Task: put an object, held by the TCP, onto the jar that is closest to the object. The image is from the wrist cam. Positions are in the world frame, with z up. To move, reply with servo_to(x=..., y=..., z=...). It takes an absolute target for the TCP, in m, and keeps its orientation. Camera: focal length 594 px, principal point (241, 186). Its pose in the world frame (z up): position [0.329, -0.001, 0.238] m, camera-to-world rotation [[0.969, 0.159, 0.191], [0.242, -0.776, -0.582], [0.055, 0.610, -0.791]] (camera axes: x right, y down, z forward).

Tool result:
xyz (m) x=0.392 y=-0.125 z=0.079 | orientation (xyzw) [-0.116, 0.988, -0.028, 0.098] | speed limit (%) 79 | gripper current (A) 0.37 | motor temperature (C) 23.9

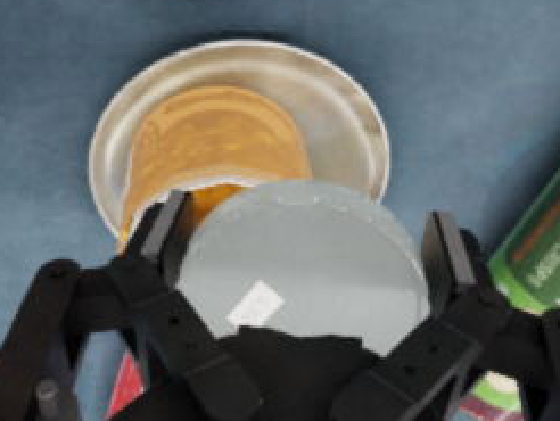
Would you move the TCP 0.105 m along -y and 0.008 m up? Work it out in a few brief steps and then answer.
Now at x=0.392 y=-0.125 z=0.079
Move by x=0.000 y=-0.105 z=0.008
x: 0.392 + 0.000 = 0.392
y: -0.125 - 0.105 = -0.230
z: 0.079 + 0.008 = 0.087
Answer: servo_to(x=0.392, y=-0.230, z=0.087)
